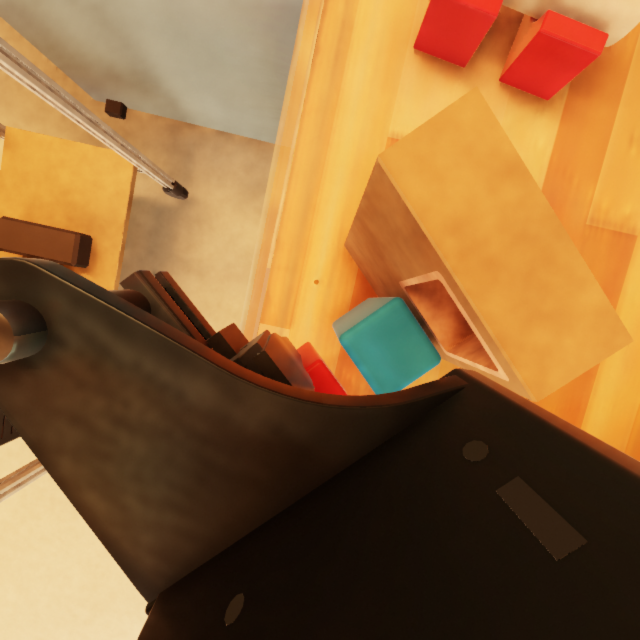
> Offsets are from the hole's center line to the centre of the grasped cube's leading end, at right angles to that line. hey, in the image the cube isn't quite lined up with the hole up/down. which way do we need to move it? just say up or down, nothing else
down
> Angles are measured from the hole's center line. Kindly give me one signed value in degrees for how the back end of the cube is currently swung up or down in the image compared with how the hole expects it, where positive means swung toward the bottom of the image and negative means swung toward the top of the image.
+3.7°
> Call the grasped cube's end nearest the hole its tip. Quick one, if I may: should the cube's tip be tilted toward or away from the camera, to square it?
Toward
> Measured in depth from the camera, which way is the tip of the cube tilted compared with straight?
Away from the camera
